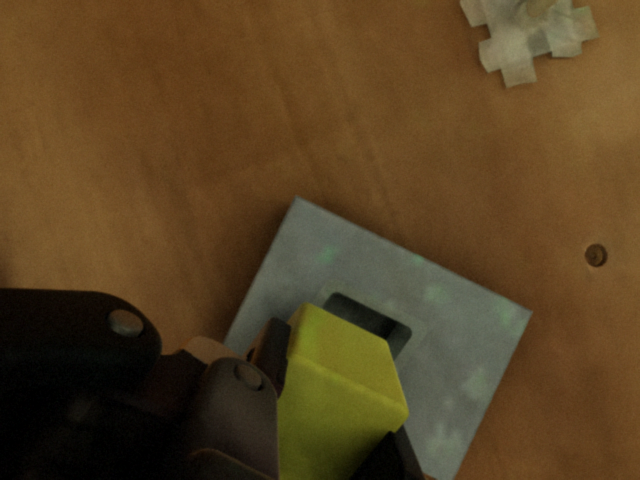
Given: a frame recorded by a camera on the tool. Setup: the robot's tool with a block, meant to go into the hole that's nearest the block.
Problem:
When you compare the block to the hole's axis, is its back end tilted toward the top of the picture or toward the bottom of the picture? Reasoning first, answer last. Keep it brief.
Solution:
Leading end at (318, 356)
30 mm back along its center line: (312, 419)
If it were straight, that would be at (320, 394)
The difference has a component of 25.3 px toward the bottom of the picture
At about 4.57 px/mm, that's 25.3 / 4.57 = 5.5 mm
Its back end leans asin(5.5 / 30) = 11° that way, so its leading end points toward the top of the picture
Final answer: Down

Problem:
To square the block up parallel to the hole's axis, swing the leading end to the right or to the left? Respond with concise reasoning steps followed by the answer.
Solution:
Leading end at (318, 356)
30 mm back along its center line: (312, 419)
If it were straight, that would be at (320, 394)
The difference has a component of 7.3 px to the left
At about 4.54 px/mm, that's 7.3 / 4.54 = 1.6 mm
Its back end leans asin(1.6 / 30) = 3° that way, so its leading end points to the right
Final answer: Left
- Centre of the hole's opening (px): (347, 347)
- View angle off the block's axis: 26°
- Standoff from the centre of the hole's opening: 9.4 mm
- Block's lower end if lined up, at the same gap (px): (350, 356)
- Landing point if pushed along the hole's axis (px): (317, 347)
